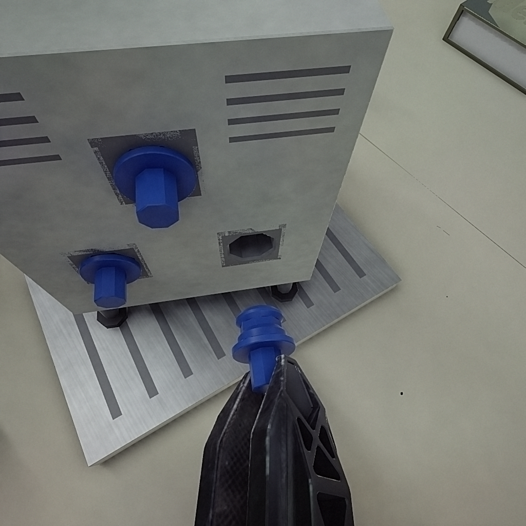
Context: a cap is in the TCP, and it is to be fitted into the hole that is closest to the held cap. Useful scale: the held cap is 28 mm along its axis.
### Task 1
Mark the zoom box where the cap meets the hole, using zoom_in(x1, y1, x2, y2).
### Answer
zoom_in(120, 170, 370, 420)
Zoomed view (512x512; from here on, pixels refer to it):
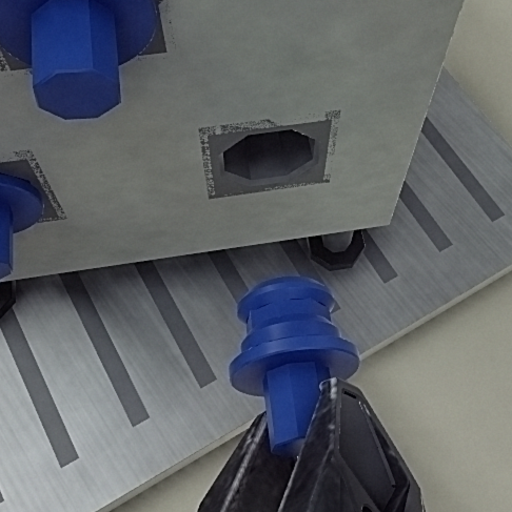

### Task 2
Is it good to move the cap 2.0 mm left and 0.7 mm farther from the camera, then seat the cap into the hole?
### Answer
Not yet. That move goes the wrong way. Tilt the cap's back end 6 degrees farther from the camera, pivoting on its leading end. Move the cap 2.0 mm right and 0.7 mm farther from the camera. Then slide it straight in.

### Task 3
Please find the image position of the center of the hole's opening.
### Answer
(269, 159)

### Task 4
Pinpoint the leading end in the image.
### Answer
(284, 294)

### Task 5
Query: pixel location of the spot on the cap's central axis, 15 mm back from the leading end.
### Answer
(295, 371)

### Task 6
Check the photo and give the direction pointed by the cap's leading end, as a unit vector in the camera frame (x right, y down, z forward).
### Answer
[-0.14, -0.82, 0.55]

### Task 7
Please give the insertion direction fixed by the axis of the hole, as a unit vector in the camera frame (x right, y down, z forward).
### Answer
[-0.17, -0.87, 0.46]

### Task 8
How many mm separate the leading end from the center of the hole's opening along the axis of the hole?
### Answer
29.6 mm

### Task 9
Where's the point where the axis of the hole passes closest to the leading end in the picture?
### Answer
(294, 293)

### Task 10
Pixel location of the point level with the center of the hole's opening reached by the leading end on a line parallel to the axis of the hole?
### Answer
(259, 159)
